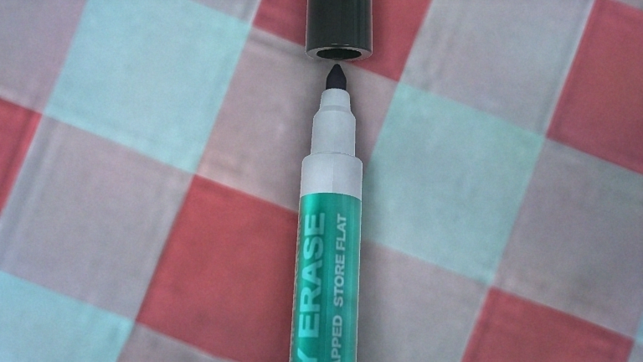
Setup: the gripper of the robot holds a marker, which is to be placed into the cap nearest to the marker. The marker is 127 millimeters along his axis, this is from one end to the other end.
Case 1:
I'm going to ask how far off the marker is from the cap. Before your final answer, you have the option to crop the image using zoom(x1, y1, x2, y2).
zoom(270, 0, 430, 160)
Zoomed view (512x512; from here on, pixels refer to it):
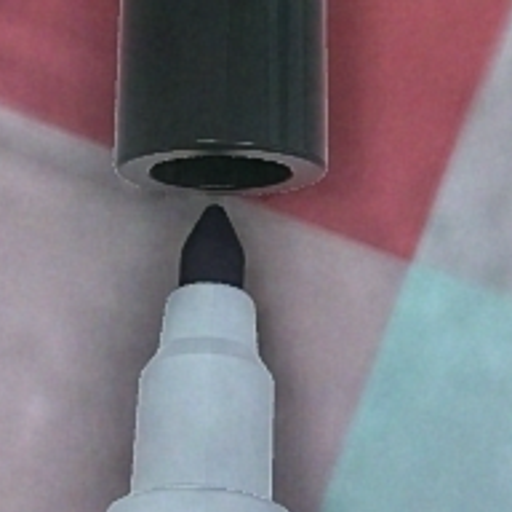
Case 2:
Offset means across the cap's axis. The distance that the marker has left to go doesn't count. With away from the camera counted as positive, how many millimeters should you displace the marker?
-7.1 mm
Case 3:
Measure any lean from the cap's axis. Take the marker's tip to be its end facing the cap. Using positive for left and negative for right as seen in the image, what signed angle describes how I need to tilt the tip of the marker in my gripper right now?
2°
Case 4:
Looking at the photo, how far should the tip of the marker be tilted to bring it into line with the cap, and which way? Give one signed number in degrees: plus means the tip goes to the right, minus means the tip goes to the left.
-2°
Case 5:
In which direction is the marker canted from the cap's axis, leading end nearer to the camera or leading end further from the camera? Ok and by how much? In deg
16 deg further
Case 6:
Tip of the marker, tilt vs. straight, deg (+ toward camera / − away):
-16°
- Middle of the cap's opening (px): (220, 173)
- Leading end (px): (214, 207)
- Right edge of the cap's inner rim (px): (292, 174)
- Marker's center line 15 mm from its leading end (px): (206, 380)
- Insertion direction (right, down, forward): [0.02, -1.00, 0.03]
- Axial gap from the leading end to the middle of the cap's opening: 1.1 mm
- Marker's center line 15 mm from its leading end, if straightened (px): (211, 394)
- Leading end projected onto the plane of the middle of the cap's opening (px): (215, 193)
